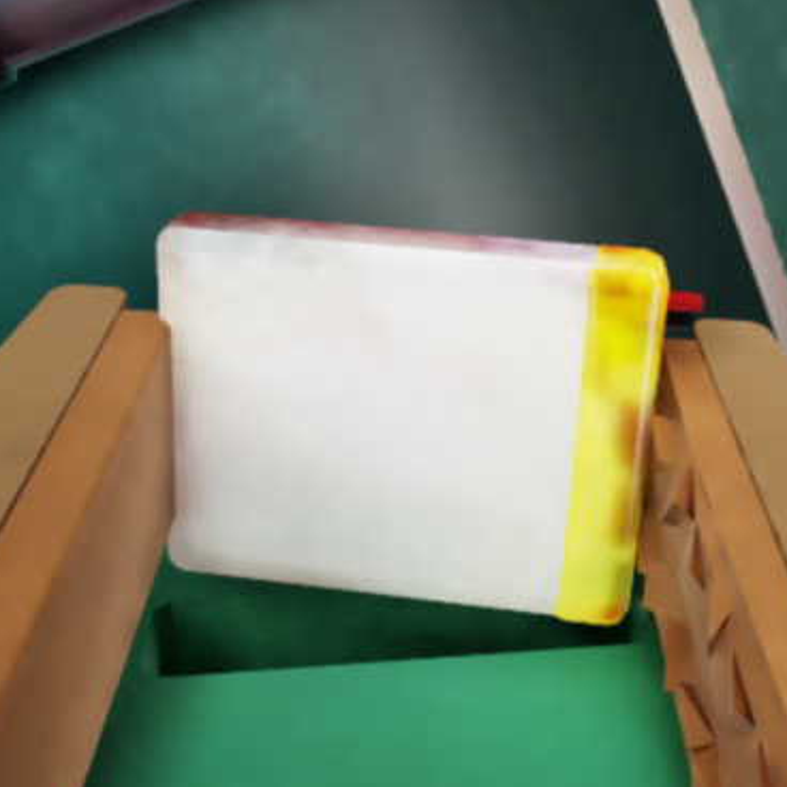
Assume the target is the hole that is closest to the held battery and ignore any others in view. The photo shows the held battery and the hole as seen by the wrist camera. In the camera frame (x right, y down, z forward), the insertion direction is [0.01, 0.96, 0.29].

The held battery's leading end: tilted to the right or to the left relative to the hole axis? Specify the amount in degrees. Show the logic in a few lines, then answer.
Leading end at (395, 586)
20 mm back along its center line: (412, 266)
If it were straight, that would be at (389, 266)
The difference has a component of 23.1 px to the right
At about 18.24 px/mm, that's 23.1 / 18.24 = 1.3 mm
Its tail end leans asin(1.3 / 20) = 4° that way, so its leading end points to the left
So: 4 degrees left
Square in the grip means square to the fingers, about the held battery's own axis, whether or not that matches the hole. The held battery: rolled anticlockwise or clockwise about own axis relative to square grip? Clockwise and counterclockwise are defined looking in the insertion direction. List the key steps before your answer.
Across its leading end, its midline runs from (174, 559) to (625, 614)
Square in the fingers, that would run from (167, 574) to (622, 598)
So it's rolled about 7° clockwise
So: clockwise
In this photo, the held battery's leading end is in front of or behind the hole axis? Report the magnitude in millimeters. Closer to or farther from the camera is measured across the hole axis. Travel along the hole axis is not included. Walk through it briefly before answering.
Leading end at (395, 586), hole at (400, 621)
Gap along the axis ≈ 2.5 mm
Pushed straight in, it lands at (395, 622)
Its miss has a component of 0.8 px toward the viewer
Scale that way ≈ 9.86 px/mm
Offset = 0.8 / 9.86 = 0.1 mm
So: 0.1 mm in front
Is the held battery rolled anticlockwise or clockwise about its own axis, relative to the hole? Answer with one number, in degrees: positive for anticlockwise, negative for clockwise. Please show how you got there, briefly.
Across its leading end, its midline runs from (174, 559) to (625, 614)
Matched to the hole, that would run from (162, 589) to (616, 583)
So it's rolled about 14° clockwise
So: -14
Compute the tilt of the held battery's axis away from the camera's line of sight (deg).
58
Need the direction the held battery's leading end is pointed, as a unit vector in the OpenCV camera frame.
[-0.06, 0.96, 0.27]
